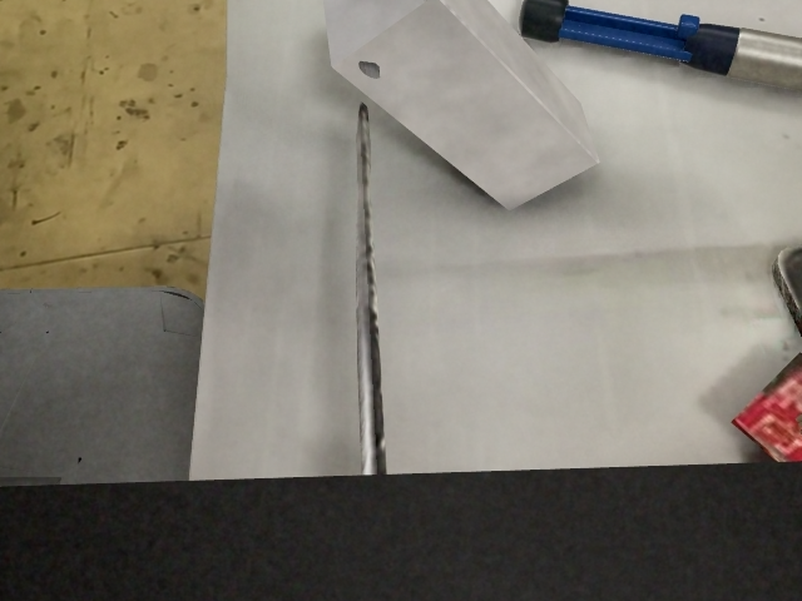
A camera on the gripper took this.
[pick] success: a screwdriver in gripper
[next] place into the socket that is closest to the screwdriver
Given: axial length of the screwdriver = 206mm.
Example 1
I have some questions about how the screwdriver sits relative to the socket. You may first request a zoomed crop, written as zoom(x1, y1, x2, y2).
zoom(320, 0, 480, 160)
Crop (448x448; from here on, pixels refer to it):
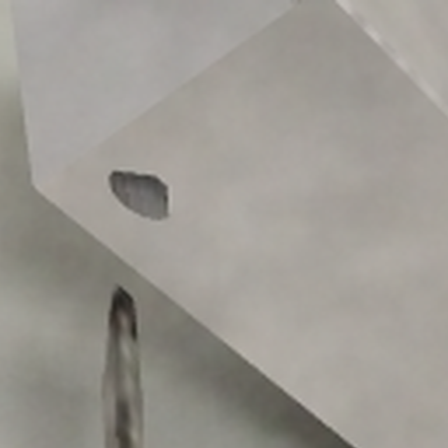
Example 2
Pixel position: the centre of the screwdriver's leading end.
(122, 291)
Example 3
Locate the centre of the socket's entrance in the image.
(142, 193)
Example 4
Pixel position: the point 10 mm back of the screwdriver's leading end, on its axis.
(123, 367)
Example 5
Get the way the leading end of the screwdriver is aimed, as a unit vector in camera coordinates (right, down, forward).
[-0.04, -0.84, 0.54]
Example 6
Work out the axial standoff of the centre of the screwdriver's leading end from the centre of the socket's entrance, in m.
0.001
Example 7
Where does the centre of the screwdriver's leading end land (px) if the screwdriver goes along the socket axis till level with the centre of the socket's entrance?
(121, 285)
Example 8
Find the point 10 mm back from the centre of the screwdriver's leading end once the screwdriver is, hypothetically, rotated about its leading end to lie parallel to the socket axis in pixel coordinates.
(133, 369)
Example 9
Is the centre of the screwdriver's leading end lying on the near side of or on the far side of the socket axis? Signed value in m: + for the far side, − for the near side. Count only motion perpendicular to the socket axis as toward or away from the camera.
0.011
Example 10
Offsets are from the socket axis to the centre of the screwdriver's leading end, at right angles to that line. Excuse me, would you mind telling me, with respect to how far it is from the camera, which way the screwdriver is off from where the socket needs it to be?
Too far from the camera
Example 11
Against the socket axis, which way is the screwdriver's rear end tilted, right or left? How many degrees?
5° left
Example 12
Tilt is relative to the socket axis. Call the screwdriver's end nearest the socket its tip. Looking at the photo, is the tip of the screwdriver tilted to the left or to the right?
To the right.
